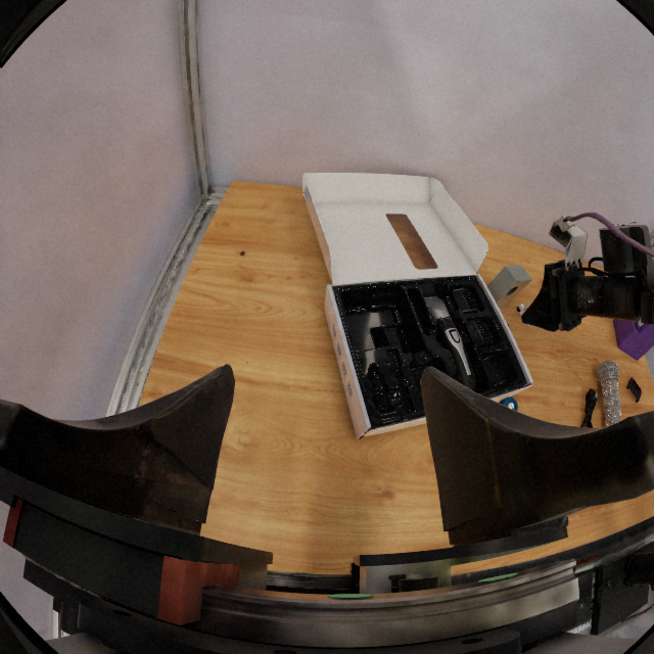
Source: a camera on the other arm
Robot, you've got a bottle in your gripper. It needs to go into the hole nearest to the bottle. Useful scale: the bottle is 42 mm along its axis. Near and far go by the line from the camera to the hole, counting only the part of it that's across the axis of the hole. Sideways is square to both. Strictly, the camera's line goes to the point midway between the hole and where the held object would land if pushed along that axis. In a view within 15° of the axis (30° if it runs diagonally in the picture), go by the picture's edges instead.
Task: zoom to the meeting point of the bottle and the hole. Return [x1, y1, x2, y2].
[470, 270, 580, 380]
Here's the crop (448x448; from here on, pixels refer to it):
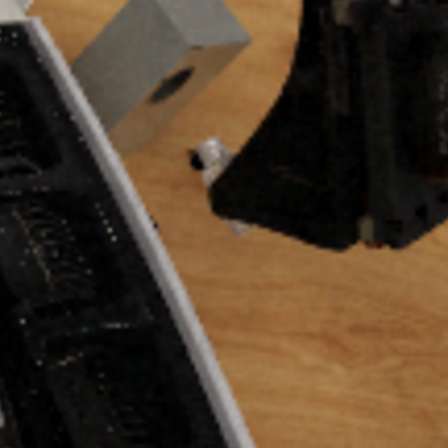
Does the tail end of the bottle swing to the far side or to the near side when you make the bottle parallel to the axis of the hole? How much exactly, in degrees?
near side, 4°
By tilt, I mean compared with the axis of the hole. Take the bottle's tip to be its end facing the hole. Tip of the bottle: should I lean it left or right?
Left.
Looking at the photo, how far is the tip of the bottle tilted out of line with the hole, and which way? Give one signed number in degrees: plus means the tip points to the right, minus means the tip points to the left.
5°
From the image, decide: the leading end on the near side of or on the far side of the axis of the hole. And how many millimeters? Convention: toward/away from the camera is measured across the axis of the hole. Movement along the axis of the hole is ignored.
Hard to tell from this view: somewhere between 32.0 mm to the near side and 2.0 mm to the near side. A closer look or another angle would help.
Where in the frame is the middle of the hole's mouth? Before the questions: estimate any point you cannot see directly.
(171, 86)
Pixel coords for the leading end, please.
(206, 141)
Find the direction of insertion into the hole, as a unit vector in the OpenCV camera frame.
[-0.38, -0.81, 0.44]
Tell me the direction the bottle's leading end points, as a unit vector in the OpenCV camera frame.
[-0.37, -0.86, 0.34]
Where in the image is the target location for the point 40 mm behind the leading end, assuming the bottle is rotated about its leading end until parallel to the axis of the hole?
(259, 219)
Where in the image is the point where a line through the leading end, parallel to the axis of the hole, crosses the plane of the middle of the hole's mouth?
(164, 83)
